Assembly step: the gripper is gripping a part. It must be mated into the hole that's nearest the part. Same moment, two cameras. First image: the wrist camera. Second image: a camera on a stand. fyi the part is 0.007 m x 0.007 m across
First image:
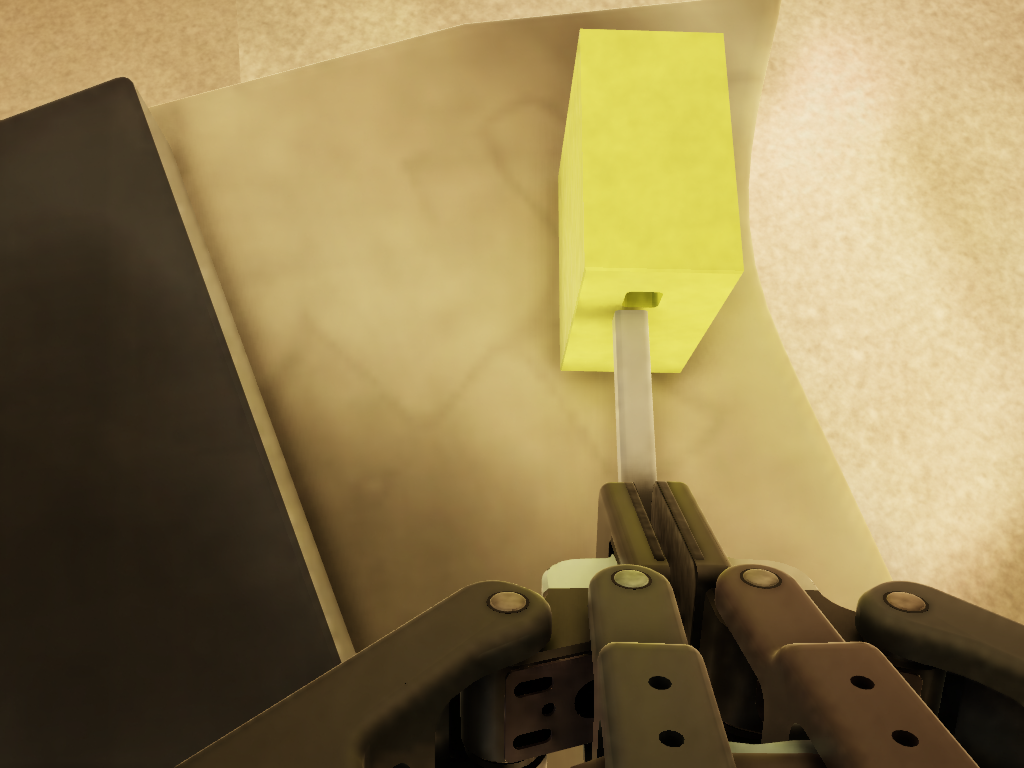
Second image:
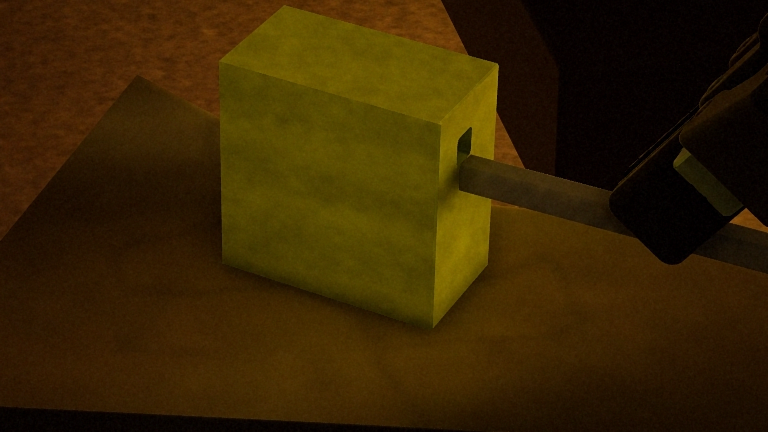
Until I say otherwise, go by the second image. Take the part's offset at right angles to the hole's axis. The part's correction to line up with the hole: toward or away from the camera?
Toward
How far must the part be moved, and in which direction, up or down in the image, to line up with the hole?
5.7 mm up
